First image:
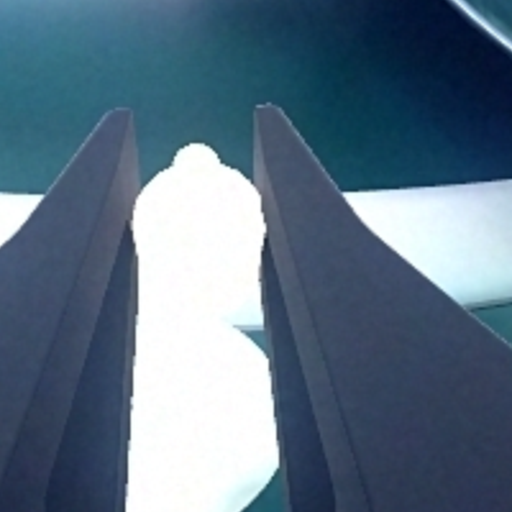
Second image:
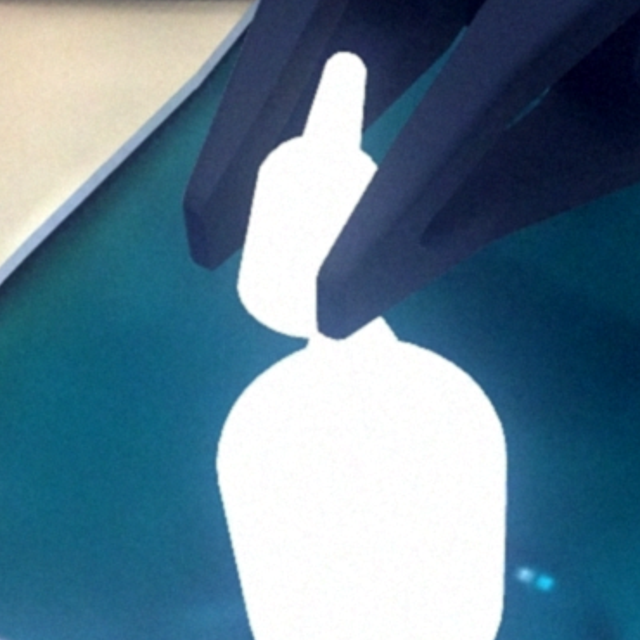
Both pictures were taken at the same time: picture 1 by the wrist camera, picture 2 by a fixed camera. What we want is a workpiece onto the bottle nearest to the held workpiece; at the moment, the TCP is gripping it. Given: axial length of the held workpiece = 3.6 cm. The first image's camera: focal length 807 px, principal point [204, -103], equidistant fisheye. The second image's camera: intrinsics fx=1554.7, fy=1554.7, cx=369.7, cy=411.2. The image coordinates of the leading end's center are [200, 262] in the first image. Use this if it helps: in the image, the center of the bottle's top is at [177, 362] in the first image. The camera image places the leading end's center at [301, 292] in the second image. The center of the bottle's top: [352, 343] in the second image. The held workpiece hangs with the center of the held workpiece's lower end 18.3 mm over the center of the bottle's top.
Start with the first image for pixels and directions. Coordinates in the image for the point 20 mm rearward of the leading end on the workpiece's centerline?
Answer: [194, 213]
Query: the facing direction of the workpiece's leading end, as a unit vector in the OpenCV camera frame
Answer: [0.03, 0.69, 0.72]
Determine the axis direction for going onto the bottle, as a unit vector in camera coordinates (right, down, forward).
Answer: [-0.12, 0.82, 0.57]
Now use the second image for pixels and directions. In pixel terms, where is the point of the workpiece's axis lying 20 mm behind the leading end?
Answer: [327, 174]
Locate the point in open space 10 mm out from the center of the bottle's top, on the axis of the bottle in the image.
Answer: [348, 297]
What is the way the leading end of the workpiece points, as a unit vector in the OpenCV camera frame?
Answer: [-0.19, 0.67, 0.72]
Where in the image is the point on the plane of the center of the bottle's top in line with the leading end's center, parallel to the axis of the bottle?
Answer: [311, 378]
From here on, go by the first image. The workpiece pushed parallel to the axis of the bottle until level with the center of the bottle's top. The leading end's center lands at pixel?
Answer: [187, 316]
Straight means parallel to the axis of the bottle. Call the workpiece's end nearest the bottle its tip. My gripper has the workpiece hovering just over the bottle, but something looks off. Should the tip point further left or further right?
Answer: Further left.
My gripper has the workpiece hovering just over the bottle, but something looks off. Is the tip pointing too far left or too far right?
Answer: Too far right.
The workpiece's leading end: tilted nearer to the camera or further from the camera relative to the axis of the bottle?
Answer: Further
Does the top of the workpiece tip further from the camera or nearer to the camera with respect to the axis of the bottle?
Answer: Nearer
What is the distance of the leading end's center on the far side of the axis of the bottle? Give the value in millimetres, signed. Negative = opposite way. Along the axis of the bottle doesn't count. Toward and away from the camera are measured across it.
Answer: +8.5
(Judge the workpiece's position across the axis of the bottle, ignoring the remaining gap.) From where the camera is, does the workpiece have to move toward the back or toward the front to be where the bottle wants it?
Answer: front
